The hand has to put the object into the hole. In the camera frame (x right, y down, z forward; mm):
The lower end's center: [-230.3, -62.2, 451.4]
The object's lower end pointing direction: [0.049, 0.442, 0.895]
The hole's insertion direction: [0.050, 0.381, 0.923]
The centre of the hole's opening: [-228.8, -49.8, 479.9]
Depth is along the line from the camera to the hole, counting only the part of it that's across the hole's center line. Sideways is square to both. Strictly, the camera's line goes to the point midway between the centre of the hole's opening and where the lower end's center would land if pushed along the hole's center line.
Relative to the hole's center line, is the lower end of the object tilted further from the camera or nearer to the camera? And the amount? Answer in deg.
nearer, 3°

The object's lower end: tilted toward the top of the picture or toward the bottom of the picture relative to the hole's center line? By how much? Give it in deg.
down, 3°

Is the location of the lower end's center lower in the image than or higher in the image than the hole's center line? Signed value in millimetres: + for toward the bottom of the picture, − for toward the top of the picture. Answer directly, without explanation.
-0.4

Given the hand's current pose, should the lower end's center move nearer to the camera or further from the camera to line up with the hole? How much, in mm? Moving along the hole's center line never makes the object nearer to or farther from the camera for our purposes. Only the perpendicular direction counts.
nearer, 0.4 mm
